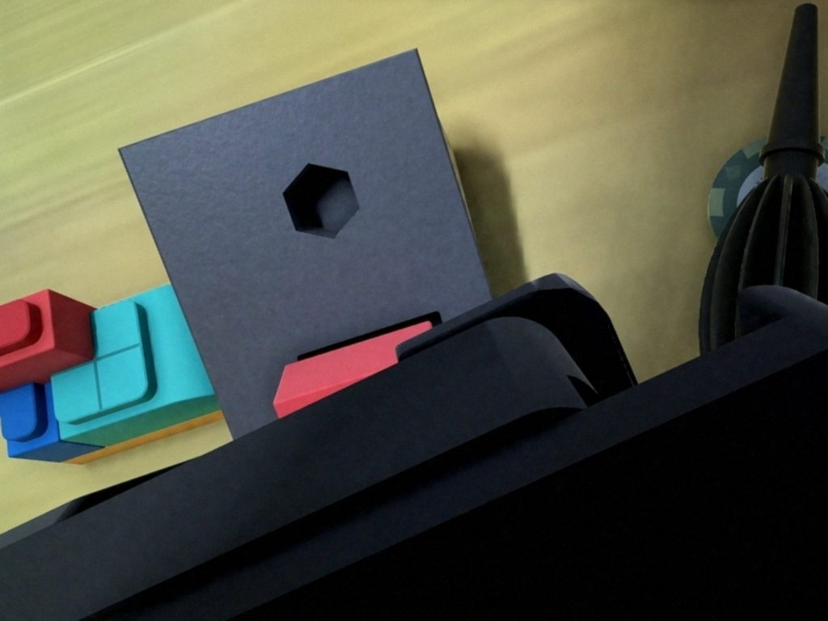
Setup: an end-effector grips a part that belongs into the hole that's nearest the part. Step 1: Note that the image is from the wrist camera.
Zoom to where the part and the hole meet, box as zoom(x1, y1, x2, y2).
zoom(220, 210, 510, 500)
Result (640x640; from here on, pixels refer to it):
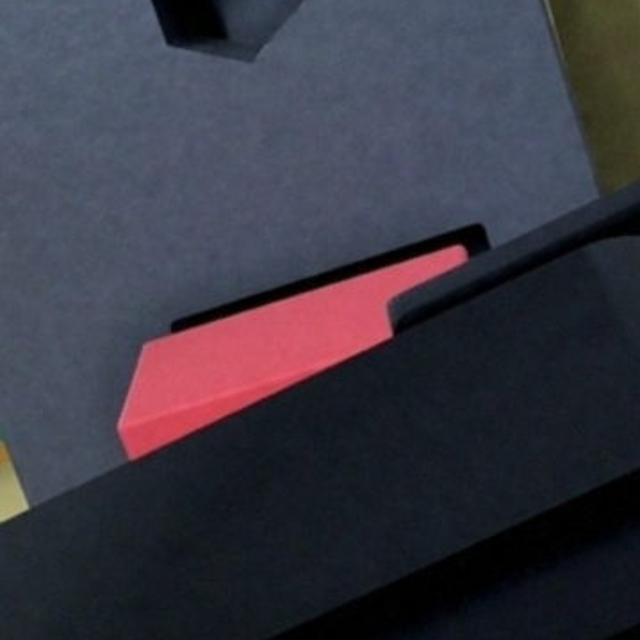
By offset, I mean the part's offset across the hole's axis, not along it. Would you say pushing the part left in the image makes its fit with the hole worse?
Yes
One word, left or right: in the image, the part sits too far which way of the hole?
left
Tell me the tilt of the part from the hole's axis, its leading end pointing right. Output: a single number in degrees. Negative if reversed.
-2
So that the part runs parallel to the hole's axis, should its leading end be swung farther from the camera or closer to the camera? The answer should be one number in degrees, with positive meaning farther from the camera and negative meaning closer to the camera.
4
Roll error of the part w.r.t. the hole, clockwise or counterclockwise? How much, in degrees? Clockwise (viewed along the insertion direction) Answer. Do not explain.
0 degrees
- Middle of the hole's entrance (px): (351, 348)
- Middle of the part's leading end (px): (328, 367)
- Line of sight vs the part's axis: 21 degrees
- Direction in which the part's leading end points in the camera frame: [-0.05, -0.28, 0.96]
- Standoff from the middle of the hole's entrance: 7.6 mm
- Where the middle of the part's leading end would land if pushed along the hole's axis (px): (330, 345)
